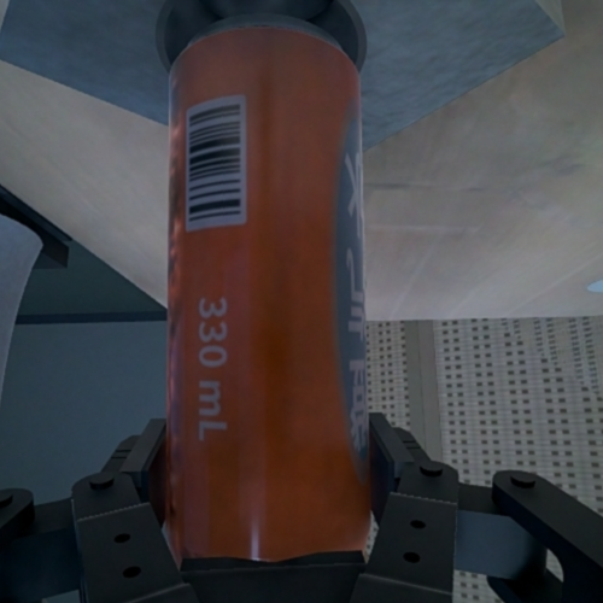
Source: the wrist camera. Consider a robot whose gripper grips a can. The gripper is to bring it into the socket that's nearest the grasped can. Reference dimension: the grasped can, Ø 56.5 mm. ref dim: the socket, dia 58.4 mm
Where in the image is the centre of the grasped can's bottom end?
(265, 65)
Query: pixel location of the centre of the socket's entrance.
(262, 55)
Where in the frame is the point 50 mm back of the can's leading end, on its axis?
(267, 227)
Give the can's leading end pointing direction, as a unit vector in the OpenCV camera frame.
[-0.01, -1.00, 0.08]
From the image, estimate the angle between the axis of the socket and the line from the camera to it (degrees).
49.5 degrees
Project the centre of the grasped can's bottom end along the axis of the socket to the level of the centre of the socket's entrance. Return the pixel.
(265, 54)
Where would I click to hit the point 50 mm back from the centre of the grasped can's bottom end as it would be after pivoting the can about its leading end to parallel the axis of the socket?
(264, 218)
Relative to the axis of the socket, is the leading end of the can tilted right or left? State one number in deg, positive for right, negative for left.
-0.9
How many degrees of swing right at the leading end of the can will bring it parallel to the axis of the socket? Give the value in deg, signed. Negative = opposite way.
0.9
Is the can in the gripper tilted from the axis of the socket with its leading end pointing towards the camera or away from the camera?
towards
